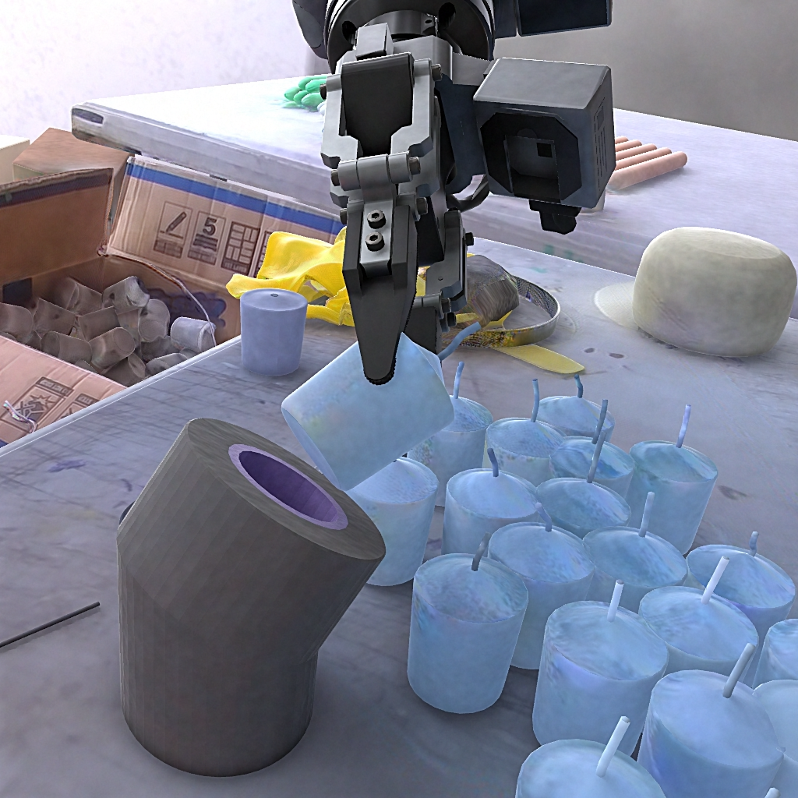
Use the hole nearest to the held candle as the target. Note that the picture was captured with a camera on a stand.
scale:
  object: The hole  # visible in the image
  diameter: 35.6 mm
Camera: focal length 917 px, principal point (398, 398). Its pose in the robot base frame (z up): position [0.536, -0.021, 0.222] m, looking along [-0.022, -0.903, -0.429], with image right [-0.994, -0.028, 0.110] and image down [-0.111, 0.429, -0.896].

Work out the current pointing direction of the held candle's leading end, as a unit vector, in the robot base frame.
[0.72, 0.47, -0.50]

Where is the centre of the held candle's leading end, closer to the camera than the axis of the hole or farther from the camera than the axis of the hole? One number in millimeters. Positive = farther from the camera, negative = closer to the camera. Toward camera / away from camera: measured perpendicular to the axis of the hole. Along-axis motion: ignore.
-2

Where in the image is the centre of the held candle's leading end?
(311, 449)

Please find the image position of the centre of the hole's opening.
(289, 485)

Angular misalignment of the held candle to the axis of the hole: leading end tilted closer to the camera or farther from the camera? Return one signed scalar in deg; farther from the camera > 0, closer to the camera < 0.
-21

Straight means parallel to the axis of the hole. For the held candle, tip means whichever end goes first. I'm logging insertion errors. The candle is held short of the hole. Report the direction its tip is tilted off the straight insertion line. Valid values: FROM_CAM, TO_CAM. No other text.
TO_CAM

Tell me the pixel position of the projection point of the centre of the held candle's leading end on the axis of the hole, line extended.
(313, 449)

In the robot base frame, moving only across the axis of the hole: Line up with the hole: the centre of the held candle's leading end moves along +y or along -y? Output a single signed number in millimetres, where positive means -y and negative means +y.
1

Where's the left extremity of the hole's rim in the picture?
(240, 452)

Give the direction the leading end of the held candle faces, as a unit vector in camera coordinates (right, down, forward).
[-0.79, 0.57, -0.23]

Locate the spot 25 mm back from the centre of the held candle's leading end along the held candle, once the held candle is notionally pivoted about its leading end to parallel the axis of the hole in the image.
(357, 380)

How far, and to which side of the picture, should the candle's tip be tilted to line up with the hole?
20° to the right

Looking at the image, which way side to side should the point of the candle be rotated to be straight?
Right

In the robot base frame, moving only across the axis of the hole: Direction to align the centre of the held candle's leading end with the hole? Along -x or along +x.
-x

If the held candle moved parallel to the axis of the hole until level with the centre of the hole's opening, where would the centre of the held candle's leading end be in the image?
(286, 485)

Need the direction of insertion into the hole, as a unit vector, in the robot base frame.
[0.47, 0.24, -0.85]

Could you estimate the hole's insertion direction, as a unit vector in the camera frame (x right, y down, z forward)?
[-0.56, 0.81, 0.13]
